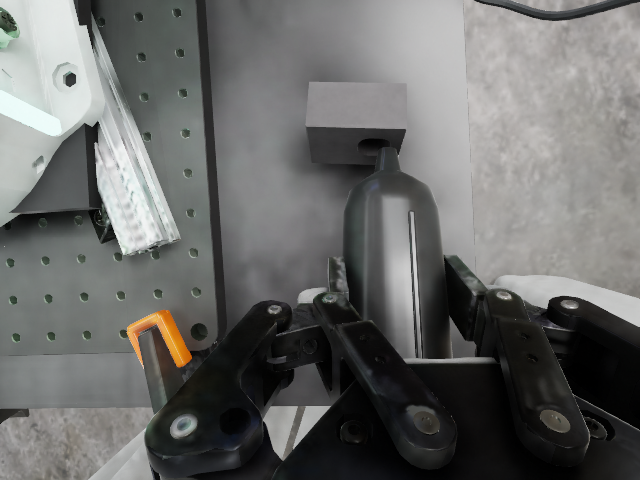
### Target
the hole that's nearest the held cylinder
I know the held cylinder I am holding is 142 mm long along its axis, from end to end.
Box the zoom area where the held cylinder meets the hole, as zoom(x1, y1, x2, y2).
zoom(310, 70, 500, 260)
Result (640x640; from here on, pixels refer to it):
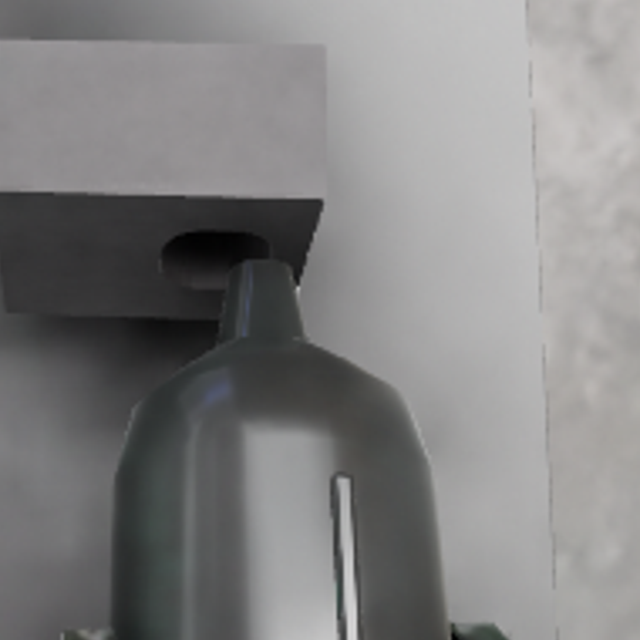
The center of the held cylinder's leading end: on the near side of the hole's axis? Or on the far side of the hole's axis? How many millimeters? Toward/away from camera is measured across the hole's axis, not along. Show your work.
Leading end at (259, 275), hole at (215, 261)
Gap along the axis ≈ 4.0 mm
Pushed straight in, it lands at (259, 252)
Its miss has a component of 7.0 px to the near side
Scale that way ≈ 3.48 px/mm
Offset = 7.0 / 3.48 = 2.0 mm
So: near side, 2.0 mm
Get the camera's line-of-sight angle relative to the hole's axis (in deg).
58°
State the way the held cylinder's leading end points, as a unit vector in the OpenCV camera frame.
[0.03, -0.96, 0.29]
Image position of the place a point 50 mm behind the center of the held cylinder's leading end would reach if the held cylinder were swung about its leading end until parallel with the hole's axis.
(256, 583)
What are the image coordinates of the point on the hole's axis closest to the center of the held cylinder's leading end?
(215, 283)
